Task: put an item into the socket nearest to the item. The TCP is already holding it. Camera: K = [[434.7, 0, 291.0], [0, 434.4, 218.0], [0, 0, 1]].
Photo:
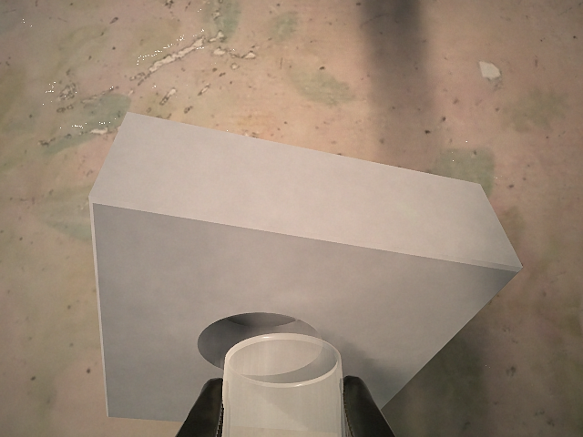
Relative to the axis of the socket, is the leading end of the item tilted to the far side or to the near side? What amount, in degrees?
1.9 deg to the near side

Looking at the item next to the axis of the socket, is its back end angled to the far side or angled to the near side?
Far side

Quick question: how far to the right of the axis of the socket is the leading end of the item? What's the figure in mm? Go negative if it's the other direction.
+5.1

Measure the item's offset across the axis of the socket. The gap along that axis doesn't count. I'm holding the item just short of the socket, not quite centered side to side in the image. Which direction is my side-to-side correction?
Leftward.

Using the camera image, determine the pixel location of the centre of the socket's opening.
(260, 347)

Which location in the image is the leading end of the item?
(283, 361)

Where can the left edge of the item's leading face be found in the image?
(225, 360)

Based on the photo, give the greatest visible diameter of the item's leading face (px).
115

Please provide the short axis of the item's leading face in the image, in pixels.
52

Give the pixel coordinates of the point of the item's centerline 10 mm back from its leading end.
(283, 407)

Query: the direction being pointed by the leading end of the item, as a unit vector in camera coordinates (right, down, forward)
[-0.01, -0.73, 0.69]

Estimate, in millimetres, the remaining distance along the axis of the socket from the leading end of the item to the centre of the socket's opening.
3.7 mm

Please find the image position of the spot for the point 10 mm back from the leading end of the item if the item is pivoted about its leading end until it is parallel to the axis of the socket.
(283, 406)

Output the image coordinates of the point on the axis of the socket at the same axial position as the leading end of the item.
(260, 362)
